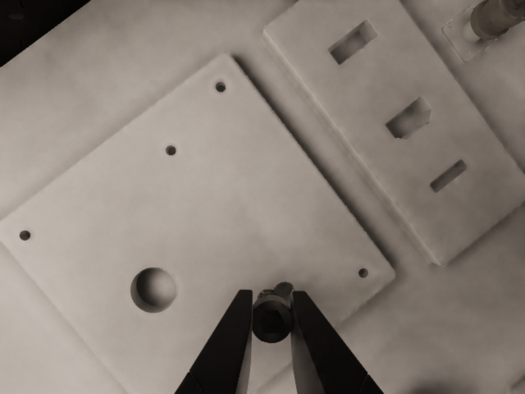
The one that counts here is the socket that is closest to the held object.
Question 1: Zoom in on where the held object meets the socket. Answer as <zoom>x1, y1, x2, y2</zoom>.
<zoom>220, 250, 330, 360</zoom>
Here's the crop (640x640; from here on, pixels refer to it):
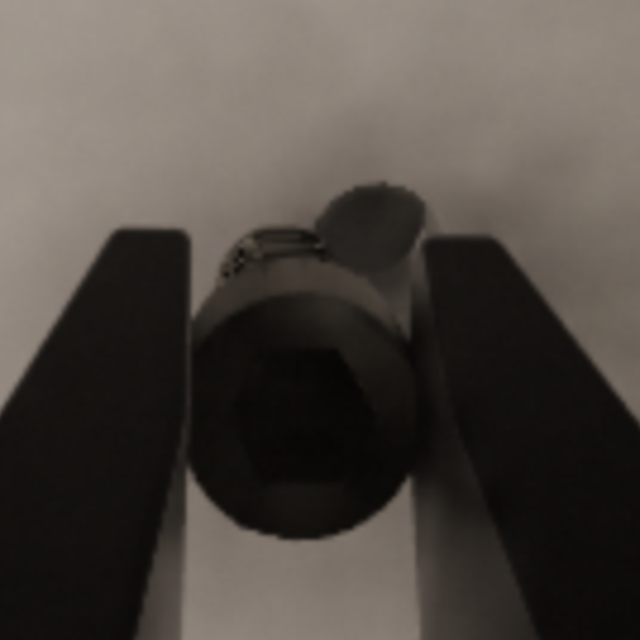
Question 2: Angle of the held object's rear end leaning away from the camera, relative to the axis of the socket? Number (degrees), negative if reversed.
-5
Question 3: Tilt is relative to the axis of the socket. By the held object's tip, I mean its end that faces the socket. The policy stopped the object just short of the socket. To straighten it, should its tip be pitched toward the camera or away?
Its tip should be pitched toward the camera.
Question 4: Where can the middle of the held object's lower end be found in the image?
(278, 286)
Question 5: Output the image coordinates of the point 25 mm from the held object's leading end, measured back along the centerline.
(298, 397)
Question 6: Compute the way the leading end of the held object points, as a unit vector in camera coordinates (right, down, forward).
[-0.03, 0.05, 1.00]
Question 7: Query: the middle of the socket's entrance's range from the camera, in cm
14.2 cm
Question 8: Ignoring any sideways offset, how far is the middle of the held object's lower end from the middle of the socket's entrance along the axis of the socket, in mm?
2.9 mm
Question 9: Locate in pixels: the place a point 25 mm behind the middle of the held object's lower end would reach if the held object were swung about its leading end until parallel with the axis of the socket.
(314, 435)
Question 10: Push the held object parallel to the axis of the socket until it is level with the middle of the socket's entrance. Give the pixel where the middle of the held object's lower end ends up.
(275, 272)
